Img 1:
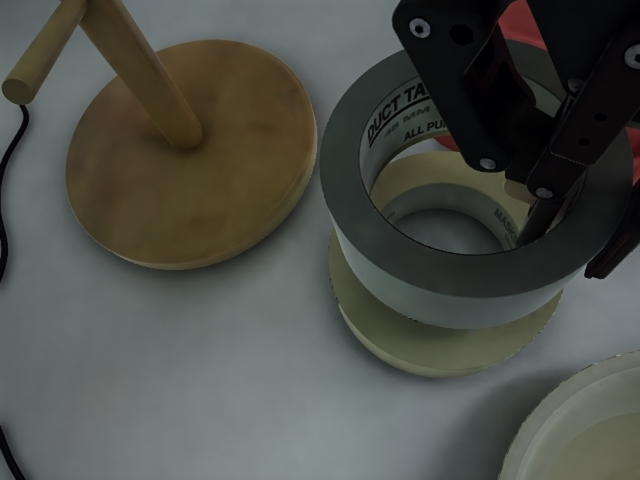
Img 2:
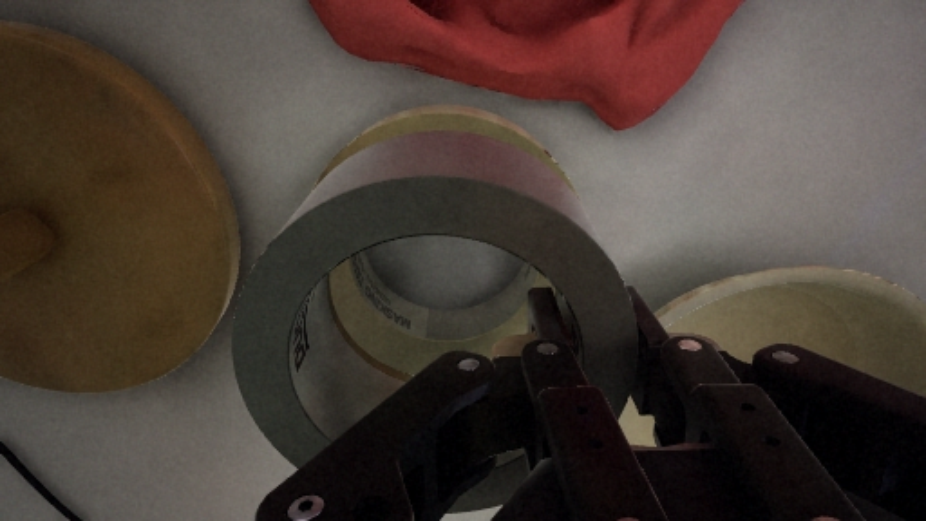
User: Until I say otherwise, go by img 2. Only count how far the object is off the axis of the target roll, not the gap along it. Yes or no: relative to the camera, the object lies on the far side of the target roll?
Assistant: No
